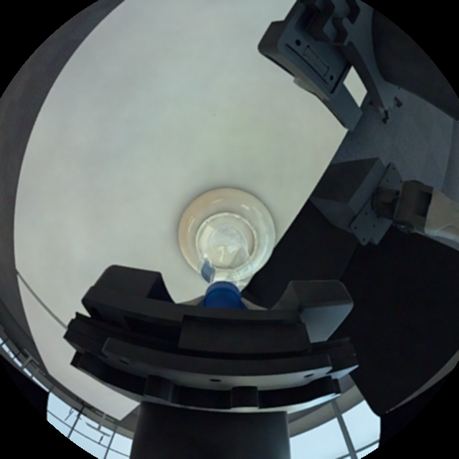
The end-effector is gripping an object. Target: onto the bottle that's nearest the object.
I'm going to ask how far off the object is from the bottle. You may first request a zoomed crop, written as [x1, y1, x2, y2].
[180, 250, 280, 350]
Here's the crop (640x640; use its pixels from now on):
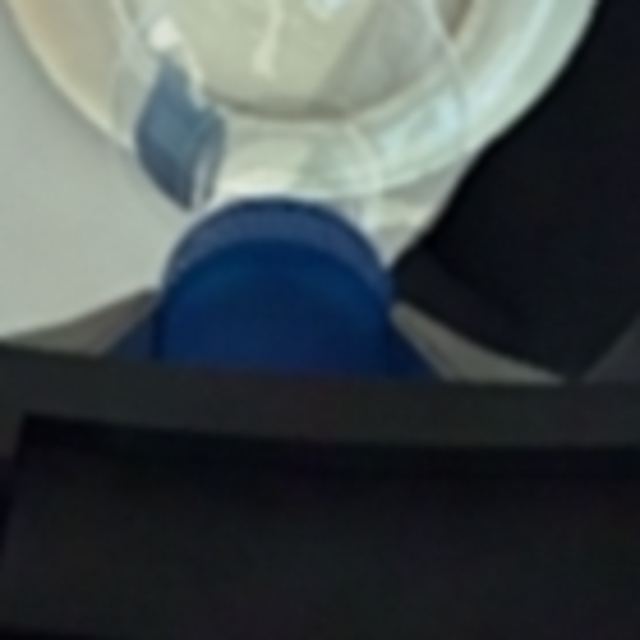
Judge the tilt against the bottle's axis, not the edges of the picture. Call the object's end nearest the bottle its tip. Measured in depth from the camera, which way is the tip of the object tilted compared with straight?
Away from the camera
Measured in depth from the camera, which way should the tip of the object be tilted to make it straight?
Toward the camera
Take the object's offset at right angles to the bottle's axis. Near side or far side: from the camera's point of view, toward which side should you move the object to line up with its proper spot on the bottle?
Near side
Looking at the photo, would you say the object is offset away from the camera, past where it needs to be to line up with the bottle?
Yes
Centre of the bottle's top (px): (278, 243)
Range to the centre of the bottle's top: 17.3 cm
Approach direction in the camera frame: [0.01, -0.24, 0.97]
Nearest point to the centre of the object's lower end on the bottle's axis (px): (275, 285)
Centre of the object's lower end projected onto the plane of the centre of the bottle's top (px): (278, 256)
